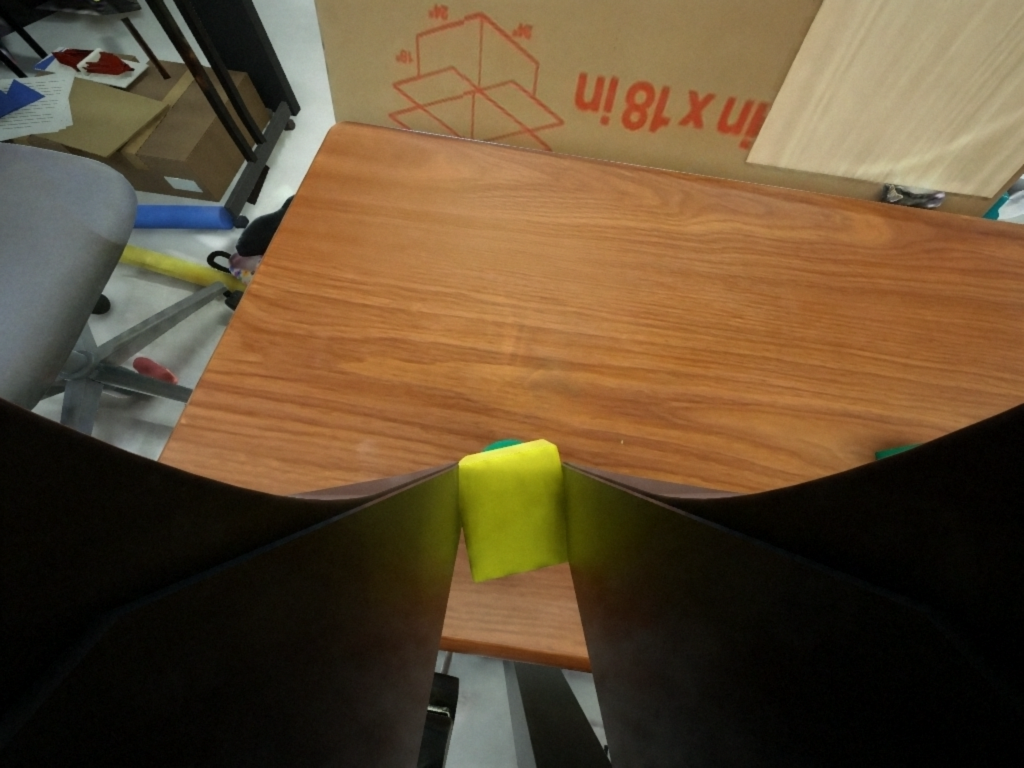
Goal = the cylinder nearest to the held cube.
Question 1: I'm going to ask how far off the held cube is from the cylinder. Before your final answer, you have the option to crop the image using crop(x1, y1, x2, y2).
crop(400, 410, 580, 590)
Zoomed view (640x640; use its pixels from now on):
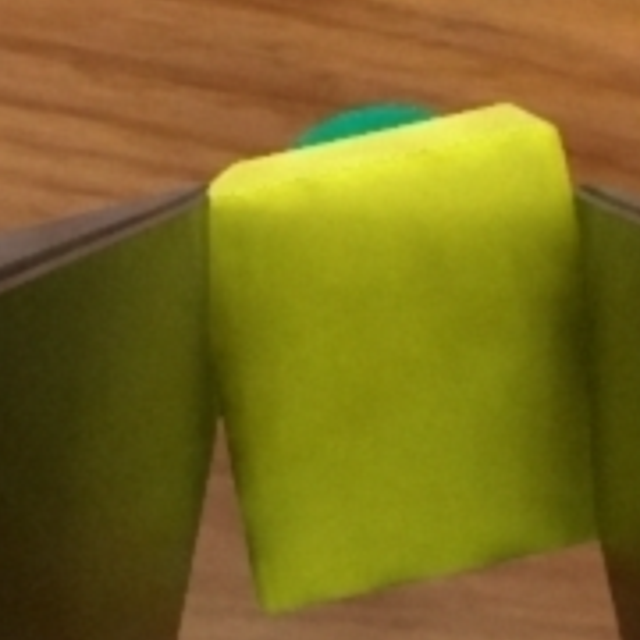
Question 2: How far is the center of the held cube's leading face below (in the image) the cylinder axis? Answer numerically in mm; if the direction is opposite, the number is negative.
4.6
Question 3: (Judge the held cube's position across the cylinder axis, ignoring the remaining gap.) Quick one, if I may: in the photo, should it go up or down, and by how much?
Up, 4.6 mm
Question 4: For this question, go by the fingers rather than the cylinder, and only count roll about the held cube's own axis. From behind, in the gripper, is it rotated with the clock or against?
against
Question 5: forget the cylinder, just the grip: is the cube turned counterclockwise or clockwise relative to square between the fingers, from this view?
counterclockwise
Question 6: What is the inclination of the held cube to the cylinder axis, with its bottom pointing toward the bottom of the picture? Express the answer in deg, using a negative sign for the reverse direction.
-17
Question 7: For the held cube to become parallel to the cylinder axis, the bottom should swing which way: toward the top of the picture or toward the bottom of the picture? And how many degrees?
down, 17°
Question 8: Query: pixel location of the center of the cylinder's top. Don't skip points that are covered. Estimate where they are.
[393, 246]
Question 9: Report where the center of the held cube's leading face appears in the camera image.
[402, 287]
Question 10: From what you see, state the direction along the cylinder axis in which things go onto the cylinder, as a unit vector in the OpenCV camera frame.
[-0.06, 0.37, 0.93]
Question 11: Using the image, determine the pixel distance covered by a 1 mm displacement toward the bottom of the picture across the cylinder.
10.1
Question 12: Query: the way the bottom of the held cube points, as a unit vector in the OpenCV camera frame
[-0.01, 0.09, 1.00]
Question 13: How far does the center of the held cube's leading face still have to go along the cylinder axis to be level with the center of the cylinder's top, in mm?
Unclear from nearly end-on: about 3 to 17 mm. A look from the side would settle it.
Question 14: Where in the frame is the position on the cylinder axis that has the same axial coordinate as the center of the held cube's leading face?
[396, 238]
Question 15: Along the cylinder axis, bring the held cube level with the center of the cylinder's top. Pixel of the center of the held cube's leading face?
[398, 293]
